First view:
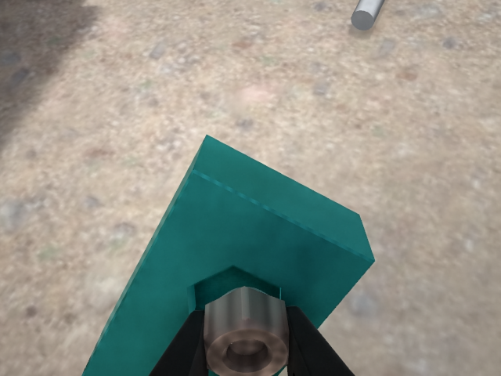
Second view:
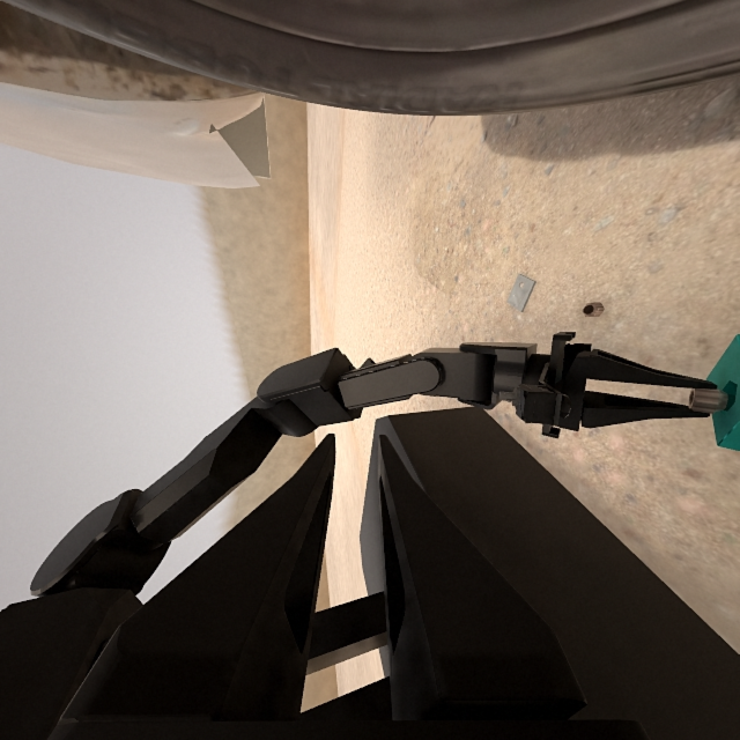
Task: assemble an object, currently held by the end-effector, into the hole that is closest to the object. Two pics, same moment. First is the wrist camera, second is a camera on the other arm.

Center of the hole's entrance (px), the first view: (234, 309)
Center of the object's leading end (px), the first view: (245, 305)
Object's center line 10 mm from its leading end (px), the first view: (246, 336)
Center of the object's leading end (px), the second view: (724, 401)
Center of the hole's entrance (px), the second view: (726, 397)
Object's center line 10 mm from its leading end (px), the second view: (702, 398)
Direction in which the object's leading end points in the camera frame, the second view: [0.69, 0.12, -0.71]
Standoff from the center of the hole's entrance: 1 mm
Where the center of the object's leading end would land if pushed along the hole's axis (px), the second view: (726, 401)
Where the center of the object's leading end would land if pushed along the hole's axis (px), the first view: (245, 303)
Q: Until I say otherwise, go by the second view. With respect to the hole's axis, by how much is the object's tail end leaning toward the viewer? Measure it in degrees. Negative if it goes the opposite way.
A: -5
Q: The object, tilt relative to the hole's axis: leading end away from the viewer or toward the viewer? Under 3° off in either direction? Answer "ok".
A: Toward
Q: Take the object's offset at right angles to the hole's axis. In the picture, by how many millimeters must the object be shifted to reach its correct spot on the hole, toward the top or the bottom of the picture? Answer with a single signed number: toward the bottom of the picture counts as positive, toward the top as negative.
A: -3 mm
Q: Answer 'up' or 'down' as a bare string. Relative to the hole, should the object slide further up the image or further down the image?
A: up
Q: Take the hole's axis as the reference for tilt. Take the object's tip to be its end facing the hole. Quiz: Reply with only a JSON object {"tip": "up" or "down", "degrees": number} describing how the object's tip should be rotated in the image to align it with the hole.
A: {"tip": "down", "degrees": 4}
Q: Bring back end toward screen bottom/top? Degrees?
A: Toward screen top, 4°
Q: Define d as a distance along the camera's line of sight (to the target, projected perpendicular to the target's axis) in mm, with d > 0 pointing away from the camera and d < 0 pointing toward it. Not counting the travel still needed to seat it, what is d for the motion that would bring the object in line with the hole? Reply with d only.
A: 1
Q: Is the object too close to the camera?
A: Yes.
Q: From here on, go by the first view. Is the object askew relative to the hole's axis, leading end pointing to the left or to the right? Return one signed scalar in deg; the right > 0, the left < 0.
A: -6
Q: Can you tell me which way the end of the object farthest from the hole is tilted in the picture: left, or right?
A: Right
